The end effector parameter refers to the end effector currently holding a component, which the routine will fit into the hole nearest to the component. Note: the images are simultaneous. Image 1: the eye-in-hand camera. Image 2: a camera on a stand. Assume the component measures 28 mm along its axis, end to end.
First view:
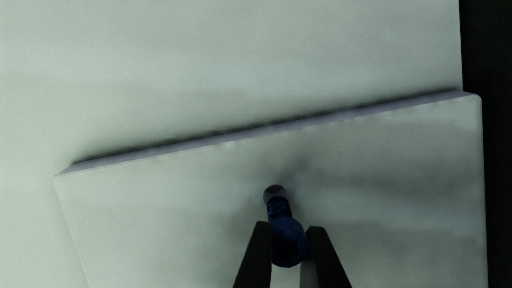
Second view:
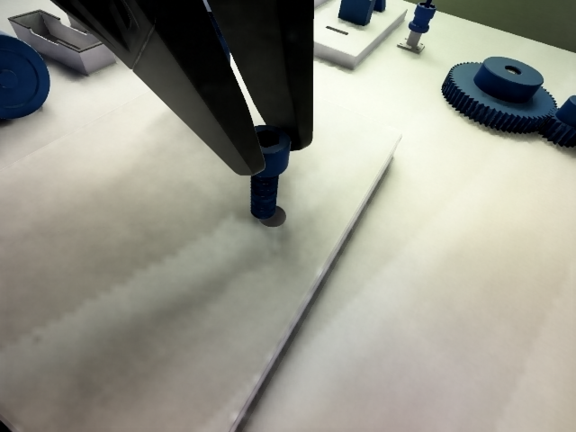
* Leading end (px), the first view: (277, 205)
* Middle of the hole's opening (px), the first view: (276, 196)
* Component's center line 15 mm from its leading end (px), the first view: (281, 226)
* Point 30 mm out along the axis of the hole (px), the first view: (285, 237)
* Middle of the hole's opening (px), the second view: (272, 215)
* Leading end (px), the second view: (263, 210)
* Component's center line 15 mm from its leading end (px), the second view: (264, 176)
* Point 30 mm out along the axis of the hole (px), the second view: (280, 141)
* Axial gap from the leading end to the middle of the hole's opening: 0 mm
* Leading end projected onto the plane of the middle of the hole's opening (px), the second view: (263, 210)
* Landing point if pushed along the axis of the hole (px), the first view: (277, 205)

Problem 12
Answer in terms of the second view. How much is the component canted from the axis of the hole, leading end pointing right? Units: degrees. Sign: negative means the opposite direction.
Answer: 1.2

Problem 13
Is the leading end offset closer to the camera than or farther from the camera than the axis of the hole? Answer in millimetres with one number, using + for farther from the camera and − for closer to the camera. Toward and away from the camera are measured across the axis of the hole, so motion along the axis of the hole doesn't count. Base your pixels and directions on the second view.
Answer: 2

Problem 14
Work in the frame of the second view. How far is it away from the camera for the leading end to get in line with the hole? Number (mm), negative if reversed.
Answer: -2

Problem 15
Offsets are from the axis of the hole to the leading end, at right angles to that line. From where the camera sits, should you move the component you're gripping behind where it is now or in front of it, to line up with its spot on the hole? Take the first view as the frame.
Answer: In front

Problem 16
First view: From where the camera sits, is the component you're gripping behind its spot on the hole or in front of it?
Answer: Behind

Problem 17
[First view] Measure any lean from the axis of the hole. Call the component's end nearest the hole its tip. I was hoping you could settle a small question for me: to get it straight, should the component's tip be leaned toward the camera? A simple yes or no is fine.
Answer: No

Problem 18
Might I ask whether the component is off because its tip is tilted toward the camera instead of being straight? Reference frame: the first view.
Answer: Yes
